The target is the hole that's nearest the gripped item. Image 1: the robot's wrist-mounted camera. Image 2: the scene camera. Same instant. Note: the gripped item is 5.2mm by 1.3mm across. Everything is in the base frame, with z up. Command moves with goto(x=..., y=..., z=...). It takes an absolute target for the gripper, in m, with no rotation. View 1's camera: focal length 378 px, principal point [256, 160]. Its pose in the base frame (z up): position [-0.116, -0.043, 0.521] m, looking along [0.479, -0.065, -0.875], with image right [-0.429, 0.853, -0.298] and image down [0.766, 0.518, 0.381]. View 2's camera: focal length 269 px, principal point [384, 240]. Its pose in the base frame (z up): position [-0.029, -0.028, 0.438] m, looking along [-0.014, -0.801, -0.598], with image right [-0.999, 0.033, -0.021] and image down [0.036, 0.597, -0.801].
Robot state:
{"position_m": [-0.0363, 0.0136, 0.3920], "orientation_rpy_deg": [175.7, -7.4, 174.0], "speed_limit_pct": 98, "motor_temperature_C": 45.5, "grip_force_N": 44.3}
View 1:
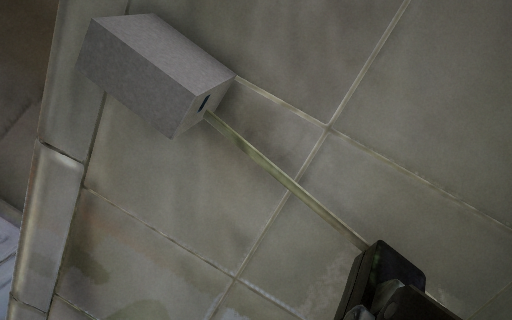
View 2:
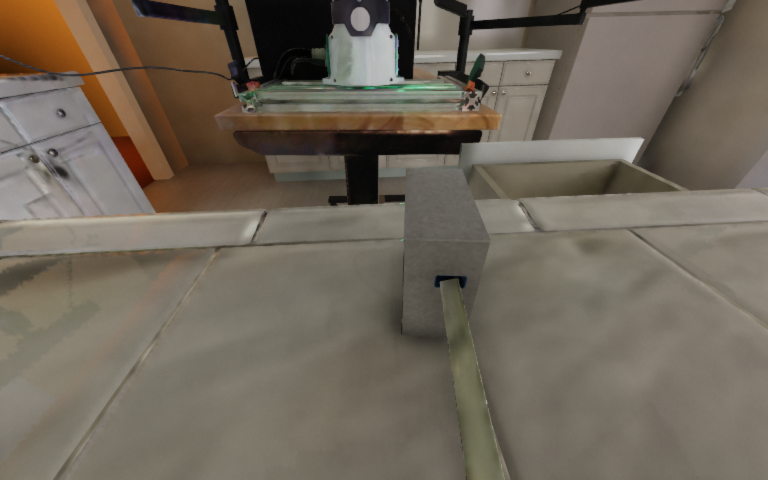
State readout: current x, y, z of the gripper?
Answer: [-0.0363, 0.0136, 0.3920]

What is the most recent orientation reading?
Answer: [175.7, -7.4, 174.0]

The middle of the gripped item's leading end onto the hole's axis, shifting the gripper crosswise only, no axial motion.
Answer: goto(x=-0.0375, y=0.0137, z=0.3885)
